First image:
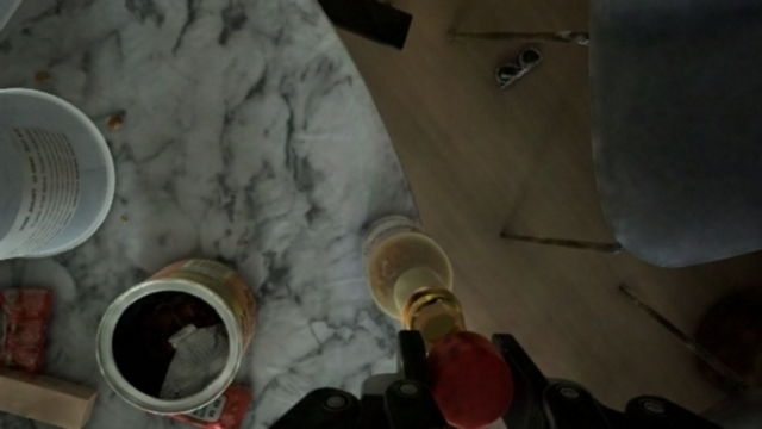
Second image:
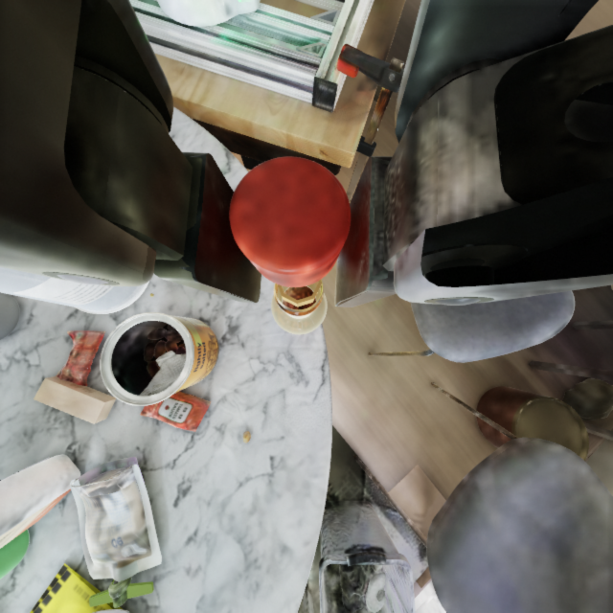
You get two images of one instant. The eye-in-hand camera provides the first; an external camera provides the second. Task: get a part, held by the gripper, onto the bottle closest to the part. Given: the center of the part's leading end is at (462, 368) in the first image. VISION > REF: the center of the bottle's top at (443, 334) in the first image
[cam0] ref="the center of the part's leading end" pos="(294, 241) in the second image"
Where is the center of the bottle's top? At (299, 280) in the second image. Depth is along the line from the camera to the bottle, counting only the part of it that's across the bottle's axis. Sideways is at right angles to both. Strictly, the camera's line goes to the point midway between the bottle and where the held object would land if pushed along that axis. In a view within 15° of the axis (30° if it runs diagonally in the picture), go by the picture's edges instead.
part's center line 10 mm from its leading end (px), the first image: (471, 384)
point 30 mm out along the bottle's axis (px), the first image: (463, 368)
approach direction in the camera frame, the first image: [-0.08, -0.12, 0.99]
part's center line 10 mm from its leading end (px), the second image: (292, 220)
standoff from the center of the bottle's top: 32.9 mm
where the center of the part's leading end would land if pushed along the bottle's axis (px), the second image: (297, 277)
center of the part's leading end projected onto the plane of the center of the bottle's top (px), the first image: (440, 330)

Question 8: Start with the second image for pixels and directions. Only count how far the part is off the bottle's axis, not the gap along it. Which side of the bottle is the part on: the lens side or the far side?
the far side

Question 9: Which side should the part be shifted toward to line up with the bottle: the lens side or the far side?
the lens side

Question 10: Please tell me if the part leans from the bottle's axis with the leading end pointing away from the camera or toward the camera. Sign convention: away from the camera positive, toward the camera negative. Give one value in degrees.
1

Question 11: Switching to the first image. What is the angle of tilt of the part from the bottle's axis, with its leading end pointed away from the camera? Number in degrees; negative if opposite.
-1
